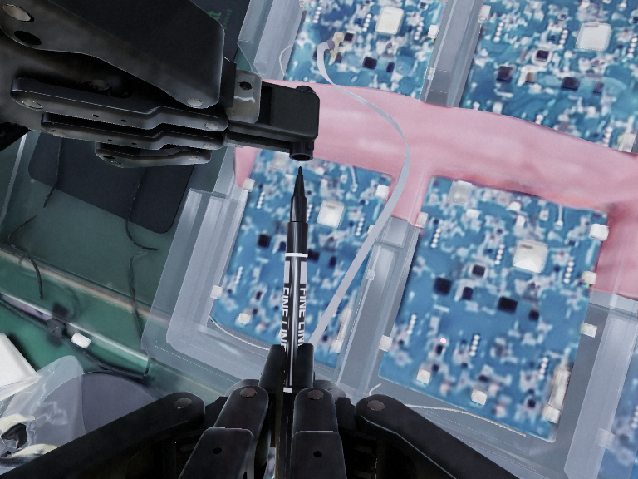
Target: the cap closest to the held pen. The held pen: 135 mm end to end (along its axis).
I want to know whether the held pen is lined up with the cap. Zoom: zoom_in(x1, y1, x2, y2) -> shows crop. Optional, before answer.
zoom_in(250, 120, 360, 230)
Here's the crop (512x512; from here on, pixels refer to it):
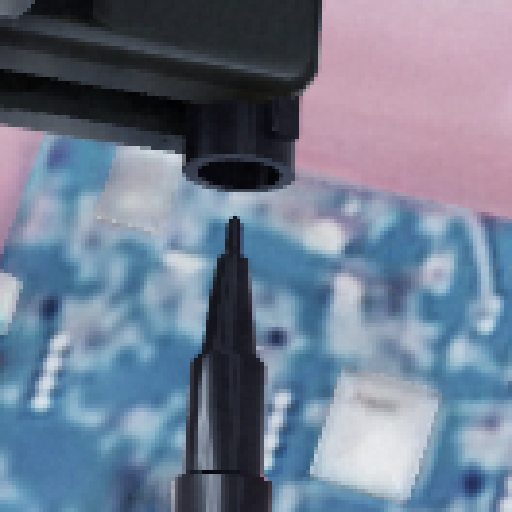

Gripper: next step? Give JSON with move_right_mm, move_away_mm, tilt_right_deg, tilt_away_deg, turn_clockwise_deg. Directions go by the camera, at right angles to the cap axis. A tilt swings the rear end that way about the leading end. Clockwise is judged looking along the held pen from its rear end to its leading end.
{"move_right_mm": 0.1, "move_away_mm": -1.8, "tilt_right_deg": -1, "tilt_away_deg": 0, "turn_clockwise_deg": 0}

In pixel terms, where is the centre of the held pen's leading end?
(235, 215)

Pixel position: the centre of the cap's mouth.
(239, 173)

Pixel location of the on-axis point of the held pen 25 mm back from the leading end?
(223, 466)

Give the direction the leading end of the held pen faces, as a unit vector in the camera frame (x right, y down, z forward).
[0.04, -0.99, 0.12]

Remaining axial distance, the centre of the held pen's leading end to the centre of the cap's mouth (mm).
3.7 mm

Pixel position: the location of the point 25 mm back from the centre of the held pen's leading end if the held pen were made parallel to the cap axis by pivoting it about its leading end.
(219, 466)

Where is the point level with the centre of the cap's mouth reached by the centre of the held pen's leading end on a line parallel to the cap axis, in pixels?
(237, 179)

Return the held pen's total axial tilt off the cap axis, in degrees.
0.8 degrees

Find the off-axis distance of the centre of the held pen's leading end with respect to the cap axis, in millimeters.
1.8 mm
